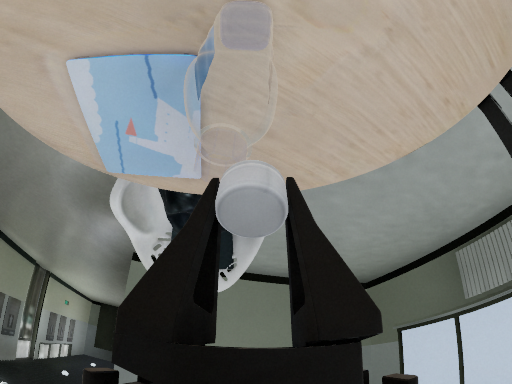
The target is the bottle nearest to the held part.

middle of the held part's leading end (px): [252, 185]
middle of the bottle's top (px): [218, 169]
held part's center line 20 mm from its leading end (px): [251, 212]
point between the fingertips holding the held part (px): [252, 184]
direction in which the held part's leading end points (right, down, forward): [0.02, -0.59, 0.81]
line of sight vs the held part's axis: 35°
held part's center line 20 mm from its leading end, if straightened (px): [251, 221]
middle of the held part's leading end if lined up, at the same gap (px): [216, 181]
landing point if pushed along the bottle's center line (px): [253, 174]

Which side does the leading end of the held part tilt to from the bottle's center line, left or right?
right

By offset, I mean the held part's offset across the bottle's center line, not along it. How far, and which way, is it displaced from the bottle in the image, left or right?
17.9 mm right

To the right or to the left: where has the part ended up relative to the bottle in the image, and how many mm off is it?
To the right, 17.9 mm

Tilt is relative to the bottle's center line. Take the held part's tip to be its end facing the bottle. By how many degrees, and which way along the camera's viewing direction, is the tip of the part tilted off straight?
20° away from the camera

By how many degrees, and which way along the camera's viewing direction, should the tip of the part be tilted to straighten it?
20° toward the camera

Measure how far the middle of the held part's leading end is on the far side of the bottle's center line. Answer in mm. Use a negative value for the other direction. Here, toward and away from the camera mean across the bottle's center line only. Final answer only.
0.9
